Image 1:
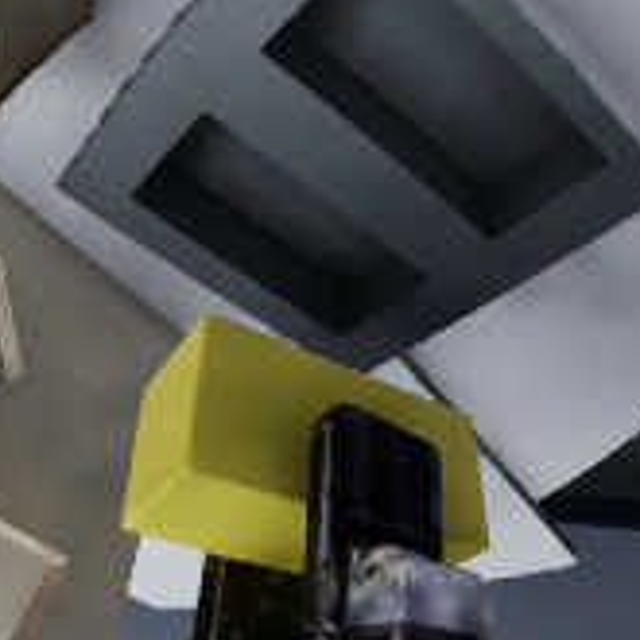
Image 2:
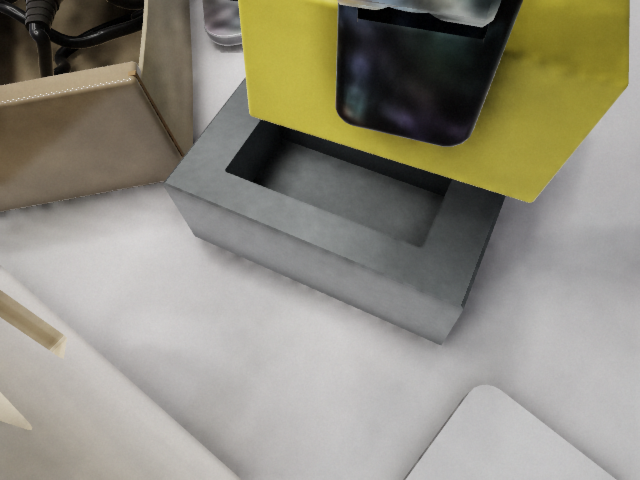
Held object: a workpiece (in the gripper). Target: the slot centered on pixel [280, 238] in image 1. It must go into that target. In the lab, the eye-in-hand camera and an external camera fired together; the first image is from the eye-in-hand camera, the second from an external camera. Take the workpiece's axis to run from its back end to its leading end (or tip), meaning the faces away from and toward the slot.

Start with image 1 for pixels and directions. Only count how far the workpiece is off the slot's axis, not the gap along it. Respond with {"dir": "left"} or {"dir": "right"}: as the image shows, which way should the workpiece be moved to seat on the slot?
{"dir": "left"}
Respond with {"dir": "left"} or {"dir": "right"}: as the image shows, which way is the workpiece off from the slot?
{"dir": "right"}
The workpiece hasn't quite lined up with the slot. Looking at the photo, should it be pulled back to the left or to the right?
It should be pulled back to the left.
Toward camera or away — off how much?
11.0 mm away from the camera.
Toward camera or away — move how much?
11.0 mm toward the camera.
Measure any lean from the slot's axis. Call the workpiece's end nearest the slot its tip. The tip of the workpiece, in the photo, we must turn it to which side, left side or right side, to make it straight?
right
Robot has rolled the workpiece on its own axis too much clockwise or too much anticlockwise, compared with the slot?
anticlockwise
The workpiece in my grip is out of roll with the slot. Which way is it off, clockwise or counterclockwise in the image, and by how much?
Counterclockwise, by 7°.
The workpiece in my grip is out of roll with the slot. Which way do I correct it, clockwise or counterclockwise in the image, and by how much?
Clockwise, by 7°.
